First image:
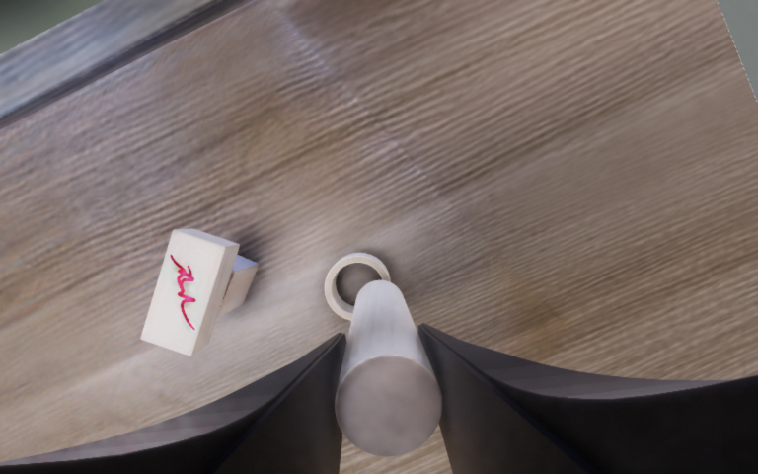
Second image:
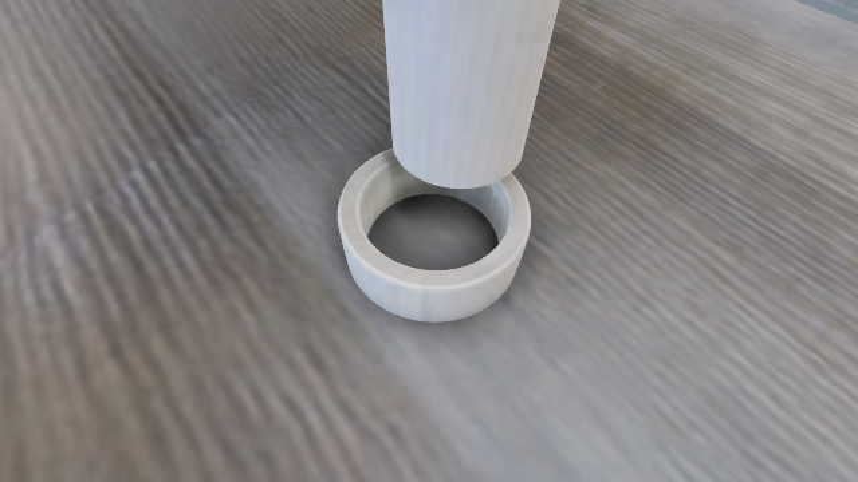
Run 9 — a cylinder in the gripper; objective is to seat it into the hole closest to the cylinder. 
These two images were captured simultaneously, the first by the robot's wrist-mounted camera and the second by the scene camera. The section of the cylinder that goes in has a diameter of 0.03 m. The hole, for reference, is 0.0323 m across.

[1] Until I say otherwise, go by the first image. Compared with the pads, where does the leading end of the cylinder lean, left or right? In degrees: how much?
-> 0°
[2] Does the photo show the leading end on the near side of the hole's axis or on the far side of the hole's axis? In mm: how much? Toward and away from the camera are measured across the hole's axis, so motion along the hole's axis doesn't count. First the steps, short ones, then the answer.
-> The first image: leading end at [380, 304], hole at [357, 288]
The second image: leading end at [457, 142], hole at [434, 204]
Let g be the gap along the axis, d the offset away from the first image's camera, and s the offset to the right in the first image
s ≈ 15.2 mm
In the first image it looks 4.5 mm out along the axis: 0.26 g + 0.95 d - 0.17 s = 4.5
In the second image it looks 14.6 mm out along the axis: 0.65 g + 0.08 d + 0.76 s = 14.6
Solving: g = 3.9 mm, d = 6.4 mm
Answer: Far side, 6.4 mm
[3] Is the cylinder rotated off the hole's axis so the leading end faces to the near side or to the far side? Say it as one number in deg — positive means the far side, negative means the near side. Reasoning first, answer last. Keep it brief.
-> If it were straight, the cylinder would be seen about 17° from end-on
It's seen about 18° from end-on
Its tail end leans 18 - 17 = 1° to the far side, so its leading end points to the near side
Answer: -1
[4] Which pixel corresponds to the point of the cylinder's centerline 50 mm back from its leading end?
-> [382, 340]
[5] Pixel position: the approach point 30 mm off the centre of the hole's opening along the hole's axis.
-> [352, 303]
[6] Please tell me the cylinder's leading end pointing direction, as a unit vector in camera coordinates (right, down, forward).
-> [-0.02, -0.06, 1.00]
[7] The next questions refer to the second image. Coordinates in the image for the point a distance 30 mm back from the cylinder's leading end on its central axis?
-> [469, 6]
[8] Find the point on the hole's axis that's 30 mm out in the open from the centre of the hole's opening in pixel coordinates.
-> [439, 82]
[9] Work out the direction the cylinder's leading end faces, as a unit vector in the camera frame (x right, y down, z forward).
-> [-0.02, 0.60, 0.80]
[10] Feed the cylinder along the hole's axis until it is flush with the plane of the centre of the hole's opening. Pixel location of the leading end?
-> [456, 155]
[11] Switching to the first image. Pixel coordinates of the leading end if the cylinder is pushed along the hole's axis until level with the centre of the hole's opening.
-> [380, 302]
